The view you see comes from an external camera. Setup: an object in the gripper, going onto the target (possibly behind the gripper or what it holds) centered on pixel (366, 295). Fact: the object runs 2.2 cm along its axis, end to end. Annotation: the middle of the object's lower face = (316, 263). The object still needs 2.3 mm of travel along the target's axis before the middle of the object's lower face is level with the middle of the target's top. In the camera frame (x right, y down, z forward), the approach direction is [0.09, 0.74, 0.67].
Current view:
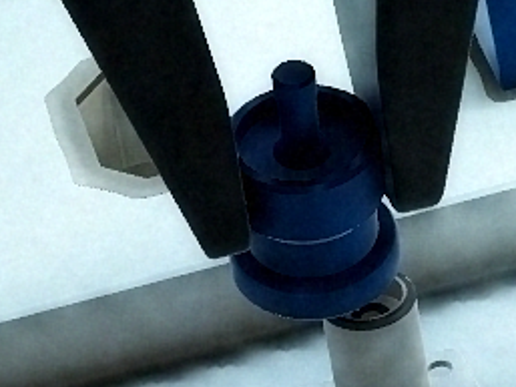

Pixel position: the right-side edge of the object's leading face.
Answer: (400, 251)

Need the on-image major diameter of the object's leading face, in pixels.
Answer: 171 px

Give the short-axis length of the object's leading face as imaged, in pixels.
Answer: 119 px

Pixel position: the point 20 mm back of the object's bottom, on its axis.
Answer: (295, 92)

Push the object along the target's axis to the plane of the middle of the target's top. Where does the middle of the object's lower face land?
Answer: (320, 283)

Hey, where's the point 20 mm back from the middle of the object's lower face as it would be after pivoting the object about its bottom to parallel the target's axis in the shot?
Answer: (282, 76)

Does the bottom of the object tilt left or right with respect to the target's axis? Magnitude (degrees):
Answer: Left, 2°

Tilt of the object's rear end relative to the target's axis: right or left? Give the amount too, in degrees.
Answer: Right, 2°

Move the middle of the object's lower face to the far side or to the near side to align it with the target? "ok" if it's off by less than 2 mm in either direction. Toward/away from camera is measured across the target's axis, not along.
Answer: Near side

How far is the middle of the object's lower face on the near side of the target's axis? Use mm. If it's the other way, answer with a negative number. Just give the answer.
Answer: -2.7

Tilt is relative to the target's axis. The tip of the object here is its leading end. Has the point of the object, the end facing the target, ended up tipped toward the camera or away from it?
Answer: Away from it
